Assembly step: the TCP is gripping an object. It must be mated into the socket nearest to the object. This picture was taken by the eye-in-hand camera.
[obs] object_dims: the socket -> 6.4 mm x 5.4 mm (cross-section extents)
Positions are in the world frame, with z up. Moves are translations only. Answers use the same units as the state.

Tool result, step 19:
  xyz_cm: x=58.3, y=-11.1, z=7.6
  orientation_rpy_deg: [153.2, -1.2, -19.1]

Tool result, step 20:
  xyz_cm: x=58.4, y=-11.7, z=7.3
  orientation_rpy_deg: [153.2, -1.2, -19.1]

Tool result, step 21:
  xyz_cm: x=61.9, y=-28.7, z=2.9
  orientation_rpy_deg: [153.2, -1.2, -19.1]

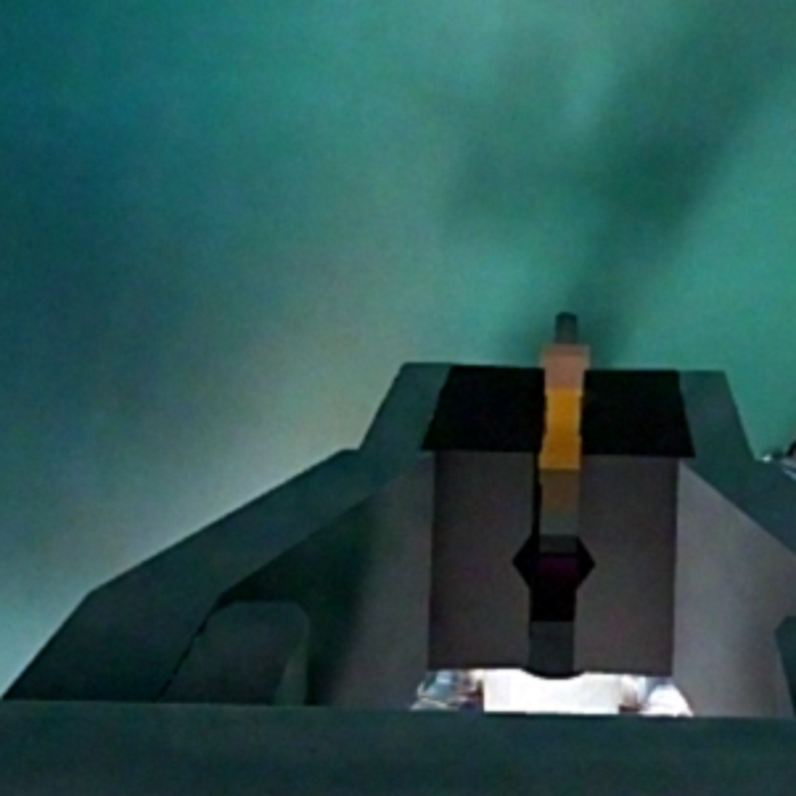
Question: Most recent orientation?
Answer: [153.2, -1.2, -19.1]
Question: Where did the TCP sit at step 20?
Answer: x=58.4, y=-11.7, z=7.3
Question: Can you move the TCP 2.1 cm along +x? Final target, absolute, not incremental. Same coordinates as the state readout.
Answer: x=64.0, y=-28.7, z=2.9
